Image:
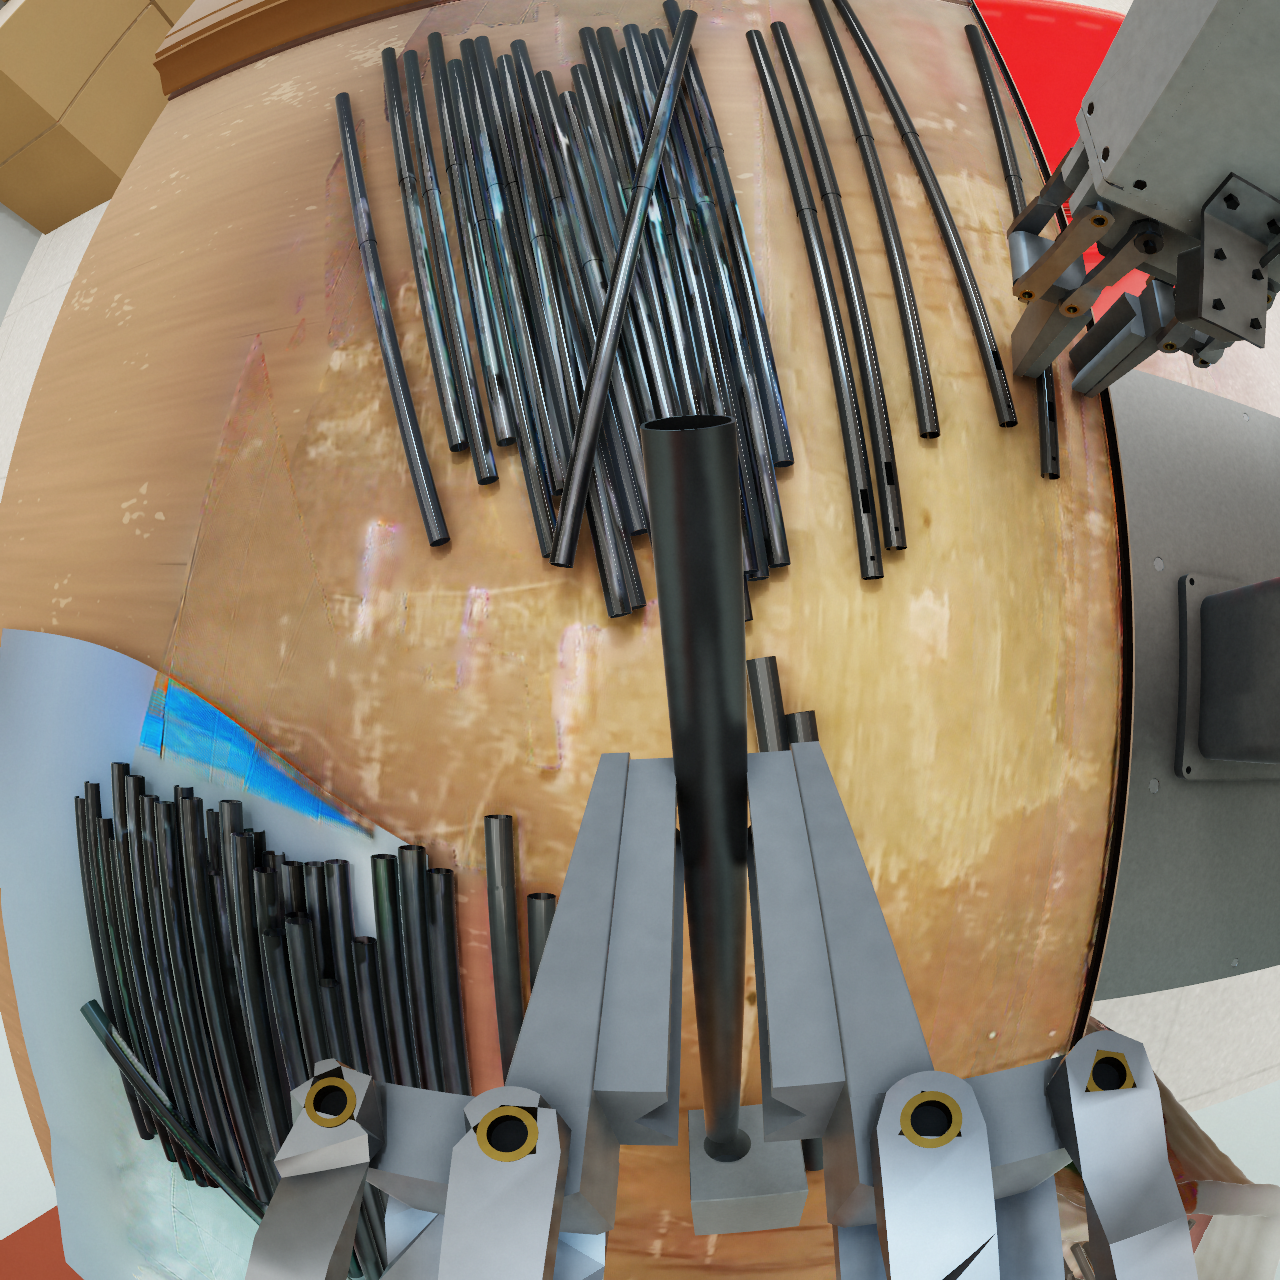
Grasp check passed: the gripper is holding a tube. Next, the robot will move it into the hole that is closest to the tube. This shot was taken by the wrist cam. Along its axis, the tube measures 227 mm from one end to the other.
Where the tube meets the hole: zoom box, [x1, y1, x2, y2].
[670, 1070, 780, 1180]
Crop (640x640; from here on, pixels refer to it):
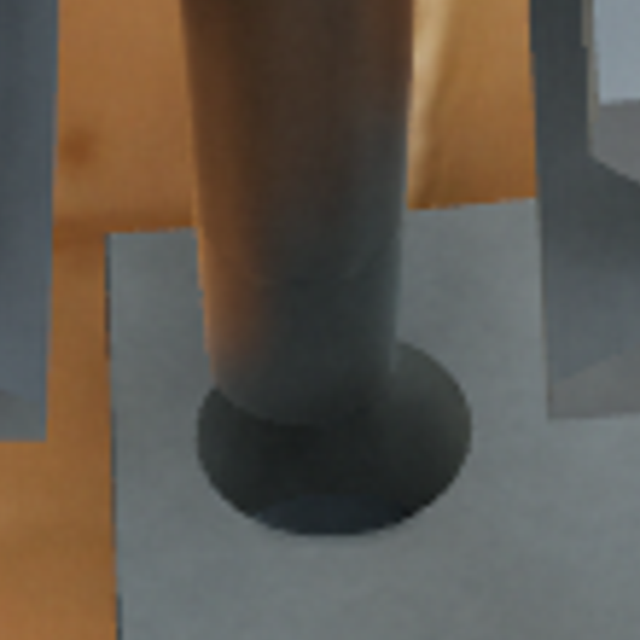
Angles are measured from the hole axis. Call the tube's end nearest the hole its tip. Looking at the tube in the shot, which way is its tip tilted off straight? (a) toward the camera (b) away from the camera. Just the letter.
b
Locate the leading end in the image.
(302, 351)
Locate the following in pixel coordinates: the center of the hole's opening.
(333, 431)
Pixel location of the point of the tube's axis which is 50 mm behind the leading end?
(297, 63)
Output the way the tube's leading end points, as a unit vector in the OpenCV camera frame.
[0.10, 0.87, 0.48]
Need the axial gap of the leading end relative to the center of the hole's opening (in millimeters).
12 mm
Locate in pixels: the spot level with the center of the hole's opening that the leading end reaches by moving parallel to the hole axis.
(304, 431)
